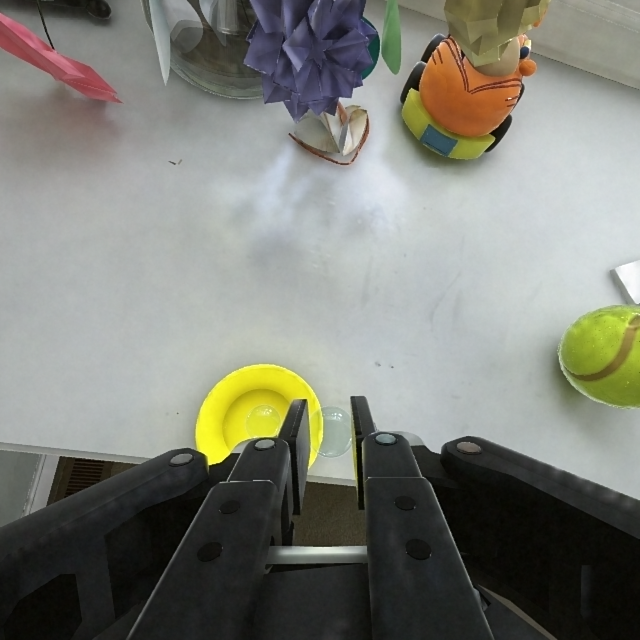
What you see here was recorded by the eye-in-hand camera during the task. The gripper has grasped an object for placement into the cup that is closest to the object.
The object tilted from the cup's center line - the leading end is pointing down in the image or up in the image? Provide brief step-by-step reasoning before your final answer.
Leading end at (330, 430)
10 mm back along its center line: (330, 435)
If it were straight, that would be at (337, 431)
The difference has a component of 3.6 px down in the image
At about 2.92 px/mm, that's 3.6 / 2.92 = 1.2 mm
Its tail end leans asin(1.2 / 10) = 7° that way, so its leading end points up in the image
=> Up
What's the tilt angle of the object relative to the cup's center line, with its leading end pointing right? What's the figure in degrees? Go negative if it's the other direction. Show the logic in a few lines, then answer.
Leading end at (330, 430)
10 mm back along its center line: (330, 435)
If it were straight, that would be at (337, 431)
The difference has a component of 6.9 px left
At about 2.68 px/mm, that's 6.9 / 2.68 = 2.6 mm
Its tail end leans asin(2.6 / 10) = 15° that way, so its leading end points right
=> 15
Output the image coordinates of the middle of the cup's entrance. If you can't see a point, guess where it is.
(261, 427)
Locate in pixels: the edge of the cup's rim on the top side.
(264, 368)
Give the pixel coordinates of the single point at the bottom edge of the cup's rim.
(258, 492)
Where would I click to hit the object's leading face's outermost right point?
(355, 431)
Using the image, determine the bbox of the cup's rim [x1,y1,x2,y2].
[200, 368, 318, 491]
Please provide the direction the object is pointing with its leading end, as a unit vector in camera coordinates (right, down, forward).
[0.06, 0.16, 0.99]
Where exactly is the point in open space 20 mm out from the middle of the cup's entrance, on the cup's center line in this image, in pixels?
(263, 428)
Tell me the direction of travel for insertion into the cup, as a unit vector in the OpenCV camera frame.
[-0.20, 0.27, 0.94]
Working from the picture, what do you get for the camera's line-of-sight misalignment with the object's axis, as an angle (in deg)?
10°
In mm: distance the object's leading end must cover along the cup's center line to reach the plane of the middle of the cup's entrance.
Hard to tell when looking along the axis: about 16 to 33 mm. A look from the side would settle it.
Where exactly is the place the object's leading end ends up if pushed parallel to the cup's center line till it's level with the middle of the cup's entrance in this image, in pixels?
(315, 427)
